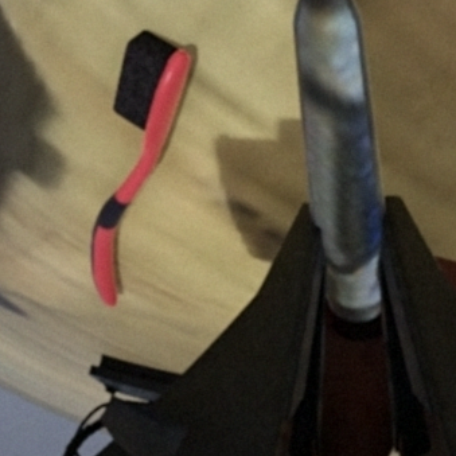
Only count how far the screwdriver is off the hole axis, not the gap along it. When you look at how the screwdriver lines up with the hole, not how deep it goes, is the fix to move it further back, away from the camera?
No
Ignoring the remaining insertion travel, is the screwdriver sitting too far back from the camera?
Yes.
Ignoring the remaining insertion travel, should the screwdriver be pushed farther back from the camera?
No.
